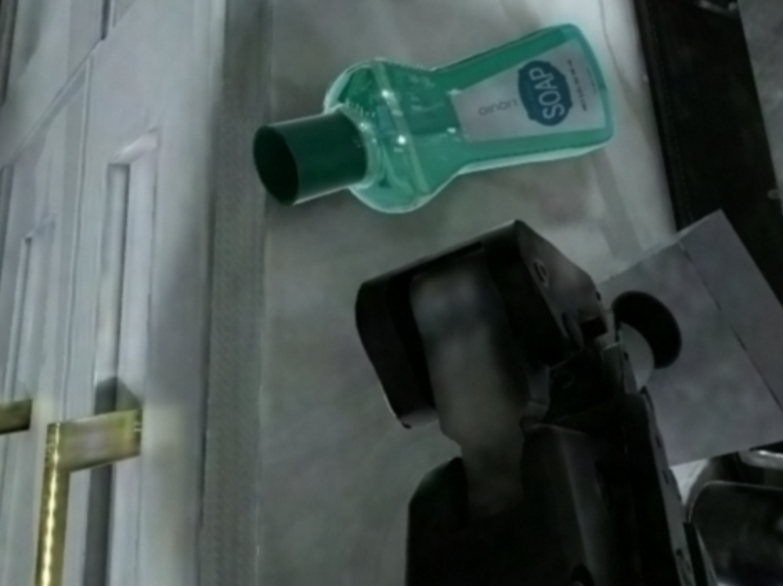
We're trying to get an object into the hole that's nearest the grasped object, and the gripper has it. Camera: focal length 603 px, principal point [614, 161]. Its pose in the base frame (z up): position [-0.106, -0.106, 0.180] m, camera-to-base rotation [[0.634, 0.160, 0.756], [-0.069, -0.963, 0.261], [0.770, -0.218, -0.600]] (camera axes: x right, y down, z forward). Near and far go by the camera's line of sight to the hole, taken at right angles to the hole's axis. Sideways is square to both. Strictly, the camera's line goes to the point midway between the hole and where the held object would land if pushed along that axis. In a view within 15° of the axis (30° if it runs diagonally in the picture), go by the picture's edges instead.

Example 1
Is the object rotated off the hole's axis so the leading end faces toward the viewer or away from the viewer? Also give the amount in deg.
away, 2°

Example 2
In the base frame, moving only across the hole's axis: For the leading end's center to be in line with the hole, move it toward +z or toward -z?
+z

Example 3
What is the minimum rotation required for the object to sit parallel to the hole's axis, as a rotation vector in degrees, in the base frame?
[2, -5, -4]

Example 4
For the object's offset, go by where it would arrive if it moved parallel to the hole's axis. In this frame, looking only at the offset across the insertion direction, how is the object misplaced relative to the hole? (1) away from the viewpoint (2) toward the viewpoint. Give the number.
1

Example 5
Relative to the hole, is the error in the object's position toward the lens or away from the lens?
Away from the lens

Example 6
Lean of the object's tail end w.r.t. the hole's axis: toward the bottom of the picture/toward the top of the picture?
down

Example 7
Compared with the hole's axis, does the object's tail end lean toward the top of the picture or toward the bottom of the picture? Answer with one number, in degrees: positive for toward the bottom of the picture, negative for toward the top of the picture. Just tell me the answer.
+6

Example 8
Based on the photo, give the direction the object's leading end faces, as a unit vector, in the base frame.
[0.88, 0.47, -0.09]

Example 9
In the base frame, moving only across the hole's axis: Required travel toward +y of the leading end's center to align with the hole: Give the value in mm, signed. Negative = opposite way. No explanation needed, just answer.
+5.1

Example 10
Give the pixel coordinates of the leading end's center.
[621, 352]

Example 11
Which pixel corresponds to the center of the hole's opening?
[643, 330]

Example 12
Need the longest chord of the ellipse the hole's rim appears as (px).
79 px

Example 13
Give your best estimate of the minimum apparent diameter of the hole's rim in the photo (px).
57 px

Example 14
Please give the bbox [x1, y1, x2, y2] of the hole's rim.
[611, 294, 678, 365]

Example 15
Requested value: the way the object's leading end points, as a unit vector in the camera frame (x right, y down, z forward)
[0.46, -0.29, 0.84]

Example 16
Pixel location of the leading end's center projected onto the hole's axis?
[638, 335]

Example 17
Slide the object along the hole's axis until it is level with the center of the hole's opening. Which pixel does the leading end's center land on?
[627, 347]

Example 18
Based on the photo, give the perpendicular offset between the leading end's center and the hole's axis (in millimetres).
10.5 mm
